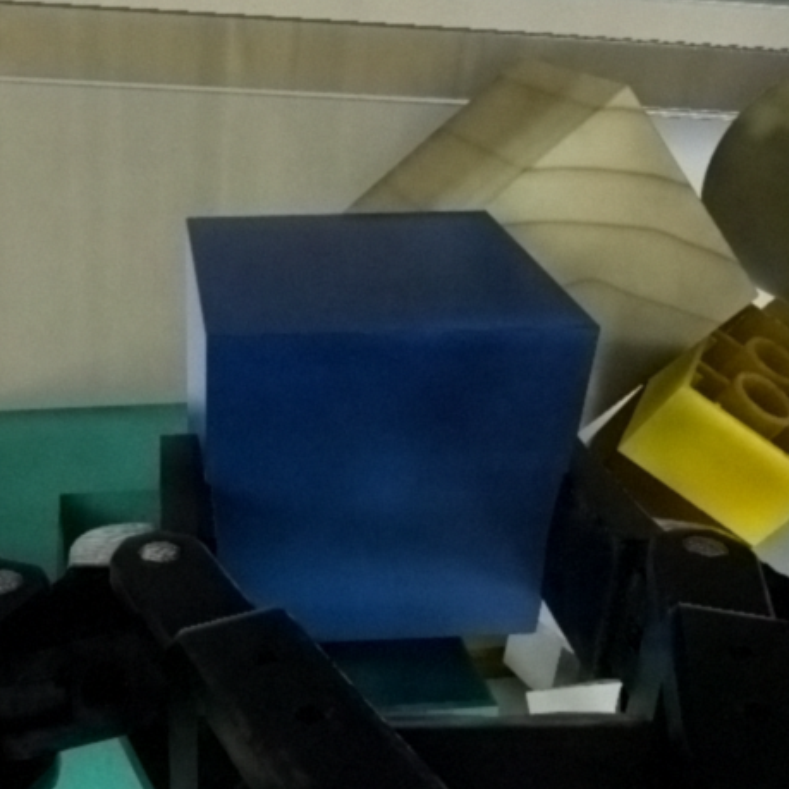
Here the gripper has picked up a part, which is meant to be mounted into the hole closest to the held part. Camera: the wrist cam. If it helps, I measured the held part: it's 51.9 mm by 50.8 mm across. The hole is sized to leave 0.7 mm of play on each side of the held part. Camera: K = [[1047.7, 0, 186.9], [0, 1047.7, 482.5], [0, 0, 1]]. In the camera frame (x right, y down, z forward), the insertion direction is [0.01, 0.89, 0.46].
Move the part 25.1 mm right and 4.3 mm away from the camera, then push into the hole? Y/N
No. That move goes the wrong way. Tilt the part's tail end 4° away from the camera, pivoting on its leading end. Turn it 2° counterclockwise, as seen from its tail end. Move the part 25.1 mm left and 4.3 mm away from the camera. Then push it straight in.
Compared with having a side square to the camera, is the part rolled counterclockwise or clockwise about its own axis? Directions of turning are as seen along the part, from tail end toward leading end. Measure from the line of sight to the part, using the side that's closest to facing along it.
counterclockwise
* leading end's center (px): (342, 547)
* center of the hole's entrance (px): (202, 553)
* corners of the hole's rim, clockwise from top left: (59, 494), (316, 481), (380, 626), (53, 646)
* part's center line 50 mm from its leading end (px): (365, 276)
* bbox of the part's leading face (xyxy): [187, 469, 536, 648]
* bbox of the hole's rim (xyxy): [53, 481, 380, 646]
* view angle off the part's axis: 55°
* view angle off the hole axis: 59°
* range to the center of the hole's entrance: 19.3 cm
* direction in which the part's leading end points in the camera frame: [0.01, 0.85, 0.52]
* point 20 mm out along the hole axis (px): (202, 455)
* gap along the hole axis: 4.8 mm
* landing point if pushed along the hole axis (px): (341, 570)
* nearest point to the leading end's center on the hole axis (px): (202, 530)
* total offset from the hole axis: 25.5 mm
